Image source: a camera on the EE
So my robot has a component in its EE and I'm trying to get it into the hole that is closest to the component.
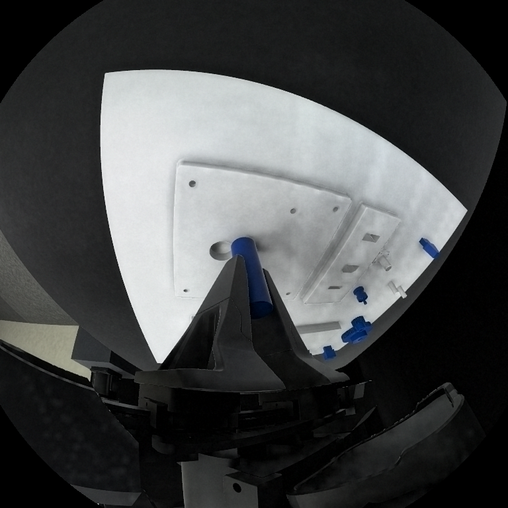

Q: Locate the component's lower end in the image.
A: (243, 246)
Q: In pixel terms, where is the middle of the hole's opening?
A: (222, 251)
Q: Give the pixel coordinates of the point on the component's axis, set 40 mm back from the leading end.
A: (253, 296)
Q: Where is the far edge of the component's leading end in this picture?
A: (243, 255)
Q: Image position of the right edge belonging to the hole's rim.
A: (235, 249)
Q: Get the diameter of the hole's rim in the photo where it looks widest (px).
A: 26 px
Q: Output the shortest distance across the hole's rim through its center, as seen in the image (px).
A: 19 px
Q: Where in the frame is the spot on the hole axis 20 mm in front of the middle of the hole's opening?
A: (224, 273)
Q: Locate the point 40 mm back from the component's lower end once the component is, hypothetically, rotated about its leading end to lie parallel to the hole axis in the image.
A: (253, 297)
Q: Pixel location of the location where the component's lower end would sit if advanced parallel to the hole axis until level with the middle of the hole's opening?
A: (242, 244)
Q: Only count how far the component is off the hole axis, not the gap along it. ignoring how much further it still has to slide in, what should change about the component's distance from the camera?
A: make it farther
